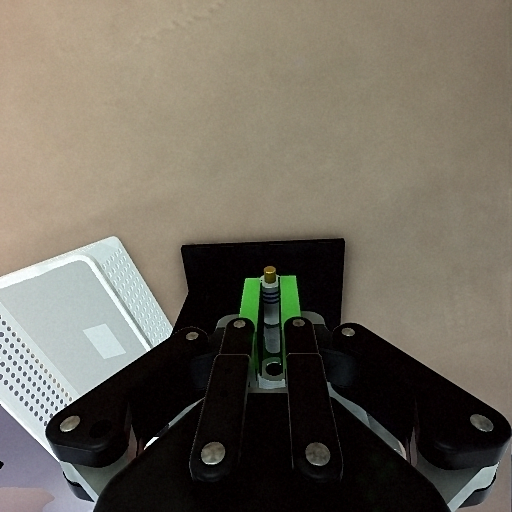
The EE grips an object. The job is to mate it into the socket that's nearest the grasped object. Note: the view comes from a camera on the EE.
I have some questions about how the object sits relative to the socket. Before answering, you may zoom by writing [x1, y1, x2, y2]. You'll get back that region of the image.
[230, 290, 340, 400]
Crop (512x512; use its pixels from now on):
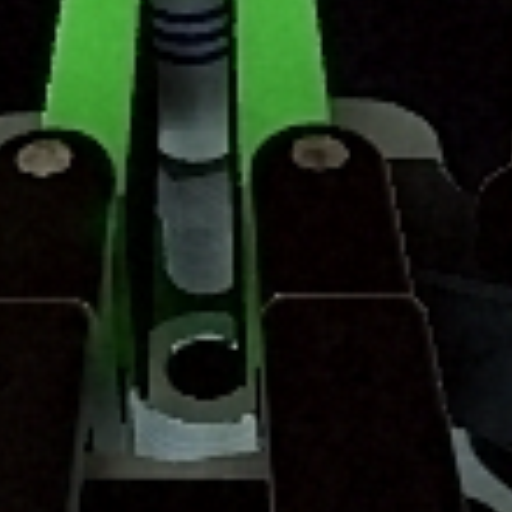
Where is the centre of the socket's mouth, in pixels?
(206, 366)
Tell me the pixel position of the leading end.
(205, 265)
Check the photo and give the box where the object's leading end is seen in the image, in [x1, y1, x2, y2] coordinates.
[166, 236, 244, 296]
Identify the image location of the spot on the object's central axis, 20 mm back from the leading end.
(199, 154)
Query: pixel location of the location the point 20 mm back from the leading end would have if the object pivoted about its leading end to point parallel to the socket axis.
(198, 139)
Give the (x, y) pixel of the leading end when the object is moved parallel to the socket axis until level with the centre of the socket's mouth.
(209, 340)
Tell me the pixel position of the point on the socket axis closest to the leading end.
(201, 291)
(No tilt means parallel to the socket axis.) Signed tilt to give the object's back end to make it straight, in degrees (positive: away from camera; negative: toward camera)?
+8°
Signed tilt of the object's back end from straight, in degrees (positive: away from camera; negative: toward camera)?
-8°
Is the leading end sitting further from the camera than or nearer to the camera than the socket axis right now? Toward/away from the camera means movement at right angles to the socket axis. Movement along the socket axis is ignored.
Further
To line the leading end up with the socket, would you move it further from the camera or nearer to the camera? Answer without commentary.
Nearer
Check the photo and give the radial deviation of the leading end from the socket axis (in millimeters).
4.7
